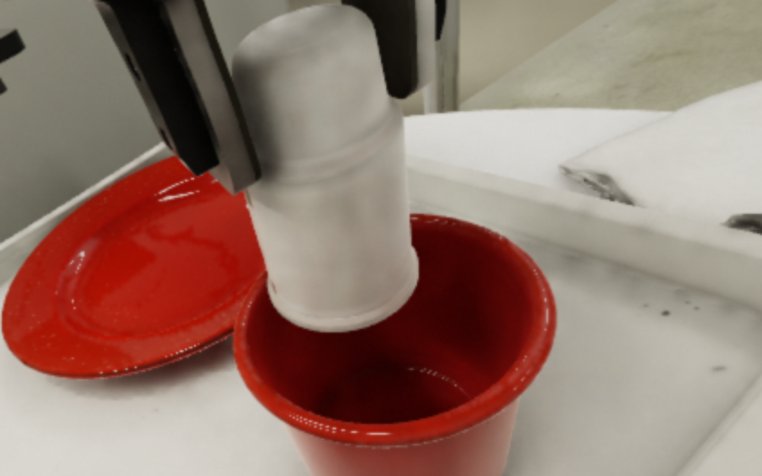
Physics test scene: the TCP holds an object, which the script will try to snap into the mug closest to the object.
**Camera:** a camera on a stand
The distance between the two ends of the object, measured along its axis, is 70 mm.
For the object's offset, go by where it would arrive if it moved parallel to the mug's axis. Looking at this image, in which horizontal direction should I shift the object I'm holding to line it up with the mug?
To the right.

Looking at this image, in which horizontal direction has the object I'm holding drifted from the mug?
To the left.

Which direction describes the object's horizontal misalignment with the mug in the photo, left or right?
Left

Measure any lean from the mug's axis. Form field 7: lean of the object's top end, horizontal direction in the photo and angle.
Right, 2°

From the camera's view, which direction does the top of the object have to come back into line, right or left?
Left

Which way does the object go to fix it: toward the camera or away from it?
Toward the camera, 9.7 mm.

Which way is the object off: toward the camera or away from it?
Away from the camera, 9.7 mm.

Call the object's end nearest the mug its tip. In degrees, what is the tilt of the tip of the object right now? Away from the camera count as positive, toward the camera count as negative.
+4°

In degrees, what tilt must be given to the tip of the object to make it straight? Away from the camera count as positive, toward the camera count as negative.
-4°
